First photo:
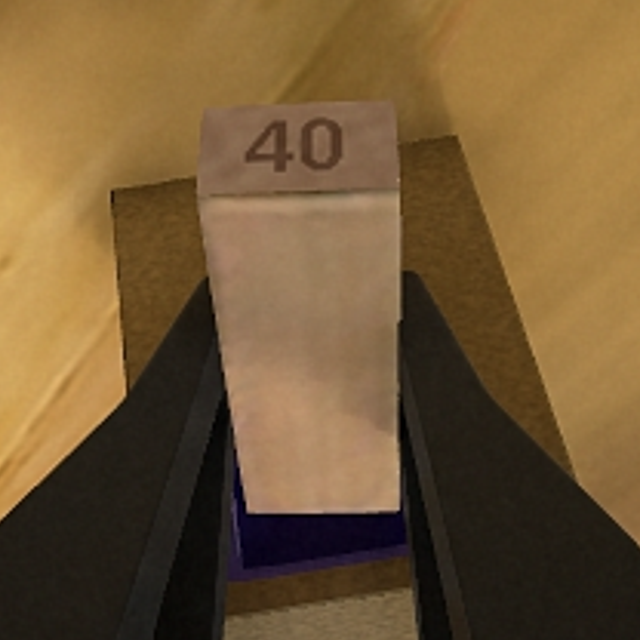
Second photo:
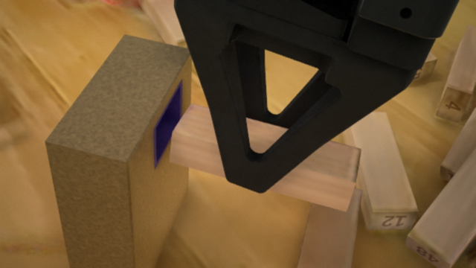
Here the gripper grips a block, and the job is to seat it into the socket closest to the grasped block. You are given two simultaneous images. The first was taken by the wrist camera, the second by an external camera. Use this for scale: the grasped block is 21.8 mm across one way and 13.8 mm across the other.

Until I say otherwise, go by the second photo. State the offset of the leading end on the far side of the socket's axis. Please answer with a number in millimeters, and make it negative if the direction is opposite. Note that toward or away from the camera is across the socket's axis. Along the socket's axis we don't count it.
0.7
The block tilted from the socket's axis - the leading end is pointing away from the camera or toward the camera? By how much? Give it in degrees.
Toward, 0.5 degrees
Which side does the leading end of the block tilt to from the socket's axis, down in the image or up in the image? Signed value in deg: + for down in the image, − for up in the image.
-1.5
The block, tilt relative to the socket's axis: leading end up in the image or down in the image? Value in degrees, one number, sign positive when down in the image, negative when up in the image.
-1.5
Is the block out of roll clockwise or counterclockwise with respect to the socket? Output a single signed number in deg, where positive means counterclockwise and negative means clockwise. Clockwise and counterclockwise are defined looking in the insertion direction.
-9.3
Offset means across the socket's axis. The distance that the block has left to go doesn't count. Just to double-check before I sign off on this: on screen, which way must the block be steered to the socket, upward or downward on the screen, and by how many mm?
Upward, 1.9 mm
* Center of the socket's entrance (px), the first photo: [320, 499]
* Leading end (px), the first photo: [322, 471]
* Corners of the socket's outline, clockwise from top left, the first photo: [225, 460], [395, 432], [421, 541], [240, 571]
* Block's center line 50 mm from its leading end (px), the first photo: [304, 243]
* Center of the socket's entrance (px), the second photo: [168, 123]
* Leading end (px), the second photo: [179, 131]
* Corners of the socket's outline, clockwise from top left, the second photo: [180, 84], [179, 119], [156, 164], [155, 128]
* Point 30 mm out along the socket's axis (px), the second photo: [246, 142]
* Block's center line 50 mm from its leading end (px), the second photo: [310, 167]
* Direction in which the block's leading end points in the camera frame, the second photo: [-0.96, -0.26, 0.13]
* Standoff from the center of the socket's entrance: 4.7 mm
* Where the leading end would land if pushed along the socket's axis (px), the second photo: [167, 128]
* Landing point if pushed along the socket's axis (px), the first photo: [324, 487]
